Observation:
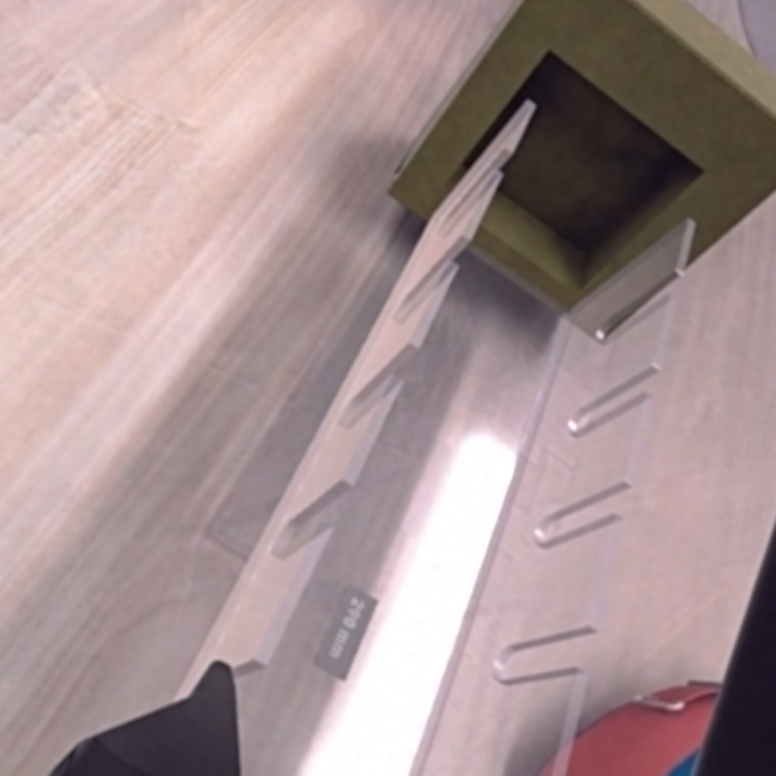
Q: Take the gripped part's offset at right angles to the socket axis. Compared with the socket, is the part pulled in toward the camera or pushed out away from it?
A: Pushed out

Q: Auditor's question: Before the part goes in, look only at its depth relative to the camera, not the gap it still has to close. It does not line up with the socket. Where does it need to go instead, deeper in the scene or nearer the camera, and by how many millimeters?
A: Nearer the camera, 2.7 mm

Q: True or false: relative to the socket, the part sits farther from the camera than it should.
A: True

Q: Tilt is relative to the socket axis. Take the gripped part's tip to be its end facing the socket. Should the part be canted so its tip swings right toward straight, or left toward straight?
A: Left

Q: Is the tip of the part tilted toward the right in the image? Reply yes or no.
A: yes

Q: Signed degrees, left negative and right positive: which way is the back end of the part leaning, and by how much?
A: -5.1°

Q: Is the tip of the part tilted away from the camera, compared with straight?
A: No

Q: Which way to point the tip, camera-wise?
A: Away from the camera.

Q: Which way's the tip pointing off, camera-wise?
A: Toward the camera.
